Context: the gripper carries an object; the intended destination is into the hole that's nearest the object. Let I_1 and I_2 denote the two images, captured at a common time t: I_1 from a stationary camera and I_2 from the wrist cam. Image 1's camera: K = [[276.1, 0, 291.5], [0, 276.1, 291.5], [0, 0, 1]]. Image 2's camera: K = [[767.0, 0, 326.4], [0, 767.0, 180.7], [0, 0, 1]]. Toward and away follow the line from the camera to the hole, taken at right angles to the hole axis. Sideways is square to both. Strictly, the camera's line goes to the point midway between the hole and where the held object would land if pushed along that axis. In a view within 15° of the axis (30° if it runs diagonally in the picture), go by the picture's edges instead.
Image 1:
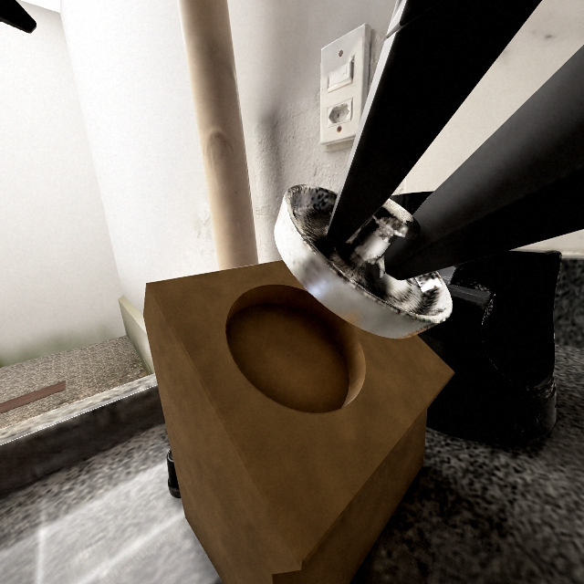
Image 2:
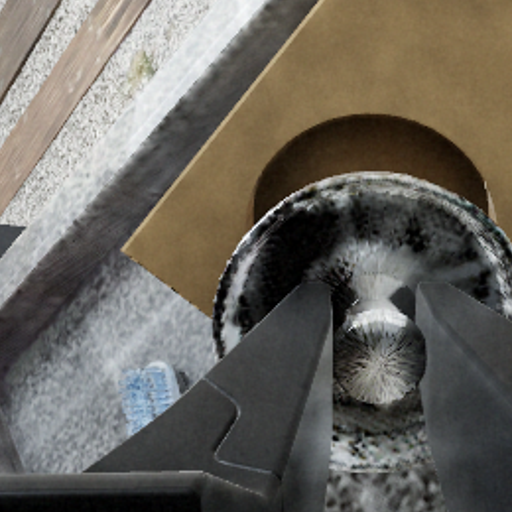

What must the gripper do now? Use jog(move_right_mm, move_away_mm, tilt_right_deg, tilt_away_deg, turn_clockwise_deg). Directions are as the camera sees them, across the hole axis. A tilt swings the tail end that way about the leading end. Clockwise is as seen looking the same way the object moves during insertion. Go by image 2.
jog(-0.3, -0.2, -5, 2, 0)
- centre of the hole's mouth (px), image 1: [300, 337]
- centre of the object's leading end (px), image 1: [351, 267]
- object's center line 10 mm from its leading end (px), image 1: [378, 235]
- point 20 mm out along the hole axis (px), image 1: [330, 294]
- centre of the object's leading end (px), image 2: [369, 309]
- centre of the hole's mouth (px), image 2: [369, 237]
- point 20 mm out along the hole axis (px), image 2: [368, 280]
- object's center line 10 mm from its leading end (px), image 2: [375, 339]
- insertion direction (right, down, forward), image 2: [0.06, -0.28, 0.96]
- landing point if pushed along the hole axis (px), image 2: [371, 238]
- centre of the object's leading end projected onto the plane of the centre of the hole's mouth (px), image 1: [301, 338]
